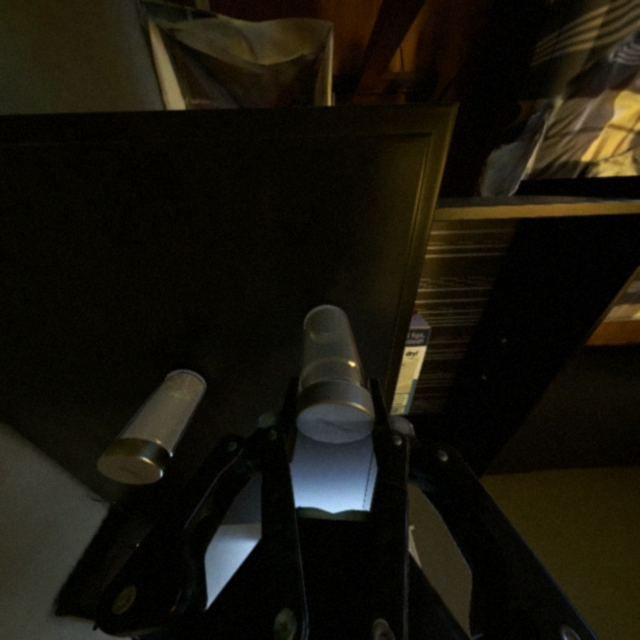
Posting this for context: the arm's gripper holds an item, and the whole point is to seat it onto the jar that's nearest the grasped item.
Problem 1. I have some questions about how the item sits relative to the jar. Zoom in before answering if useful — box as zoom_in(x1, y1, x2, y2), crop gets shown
zoom_in(280, 350, 390, 460)
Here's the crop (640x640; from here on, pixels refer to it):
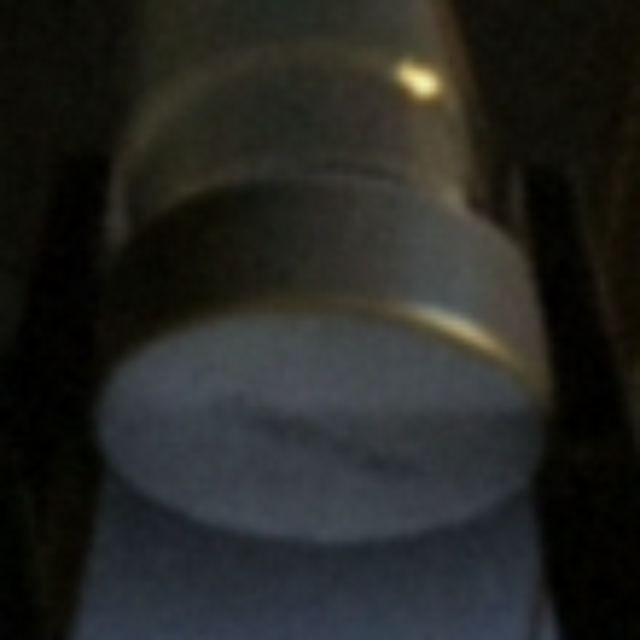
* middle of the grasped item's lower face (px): (316, 305)
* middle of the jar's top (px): (304, 196)
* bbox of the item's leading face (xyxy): [102, 171, 535, 416]
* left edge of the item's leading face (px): (105, 307)
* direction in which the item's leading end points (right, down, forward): [0.05, -0.60, 0.79]
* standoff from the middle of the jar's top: 15 mm
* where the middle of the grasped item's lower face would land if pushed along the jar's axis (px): (304, 198)
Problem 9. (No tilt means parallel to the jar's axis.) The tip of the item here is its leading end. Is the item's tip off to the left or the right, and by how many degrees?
The right, 6°
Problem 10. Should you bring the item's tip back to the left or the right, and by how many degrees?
The left, 6°
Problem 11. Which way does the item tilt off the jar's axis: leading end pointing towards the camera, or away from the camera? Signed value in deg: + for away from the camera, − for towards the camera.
-6
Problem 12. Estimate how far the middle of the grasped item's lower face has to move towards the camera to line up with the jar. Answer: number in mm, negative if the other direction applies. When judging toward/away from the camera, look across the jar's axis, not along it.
0
